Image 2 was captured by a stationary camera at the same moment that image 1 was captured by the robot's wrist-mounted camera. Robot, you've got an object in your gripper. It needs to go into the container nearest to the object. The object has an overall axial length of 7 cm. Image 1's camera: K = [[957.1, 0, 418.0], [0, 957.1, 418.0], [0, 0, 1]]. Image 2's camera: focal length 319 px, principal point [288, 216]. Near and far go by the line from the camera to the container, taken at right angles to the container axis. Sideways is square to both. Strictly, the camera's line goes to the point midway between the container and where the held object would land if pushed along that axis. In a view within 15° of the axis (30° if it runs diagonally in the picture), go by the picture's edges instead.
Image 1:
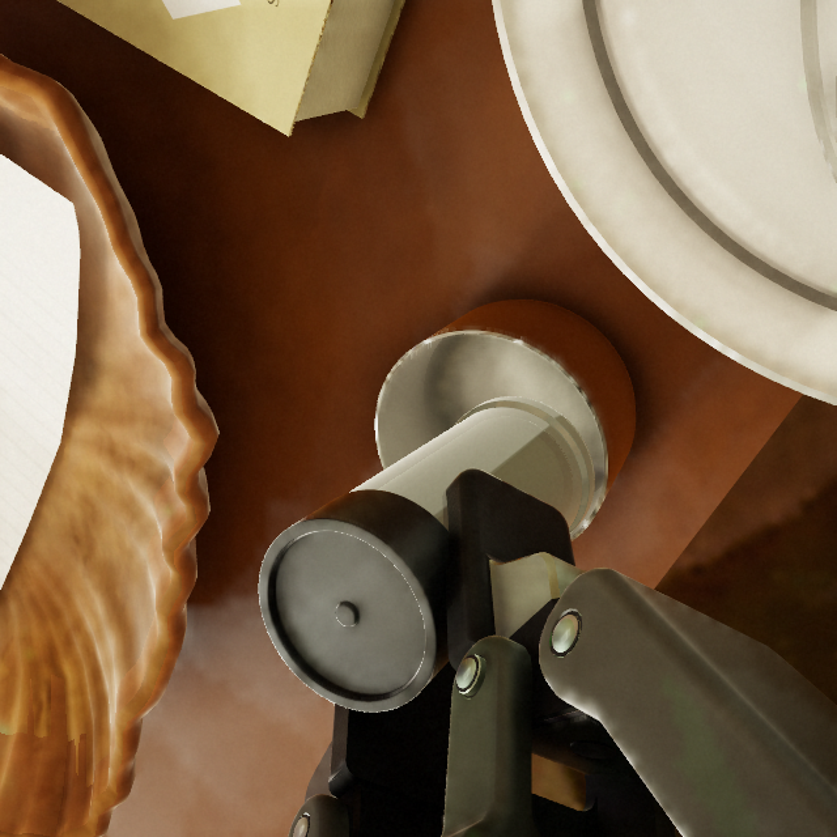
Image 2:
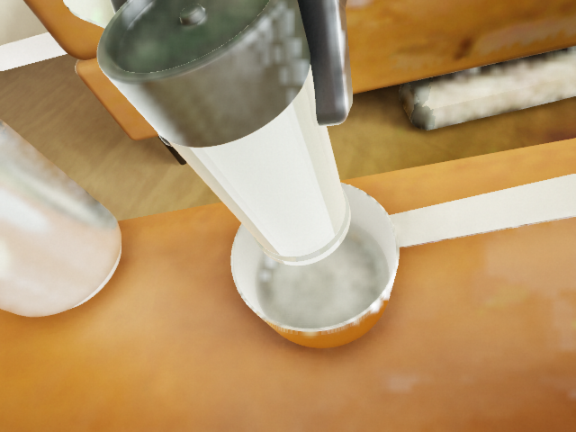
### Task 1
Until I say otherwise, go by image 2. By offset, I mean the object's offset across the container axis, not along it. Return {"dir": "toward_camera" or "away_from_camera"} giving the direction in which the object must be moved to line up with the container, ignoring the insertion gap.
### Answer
{"dir": "toward_camera"}
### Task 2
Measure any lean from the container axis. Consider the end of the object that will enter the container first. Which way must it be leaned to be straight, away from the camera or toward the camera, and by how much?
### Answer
Toward the camera, 4°
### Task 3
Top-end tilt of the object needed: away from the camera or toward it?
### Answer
The top end needs tilting 4° away from the camera.
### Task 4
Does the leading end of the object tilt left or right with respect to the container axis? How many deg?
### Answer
Right, 5°
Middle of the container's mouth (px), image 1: [485, 450]
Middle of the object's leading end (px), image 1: [520, 471]
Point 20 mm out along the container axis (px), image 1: [447, 490]
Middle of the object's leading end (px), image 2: [300, 218]
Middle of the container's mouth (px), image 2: [310, 245]
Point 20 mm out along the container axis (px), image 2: [300, 210]
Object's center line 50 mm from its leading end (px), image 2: [241, 106]
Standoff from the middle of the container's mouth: 2.6 mm
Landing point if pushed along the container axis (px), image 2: [302, 222]
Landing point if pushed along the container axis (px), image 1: [524, 466]
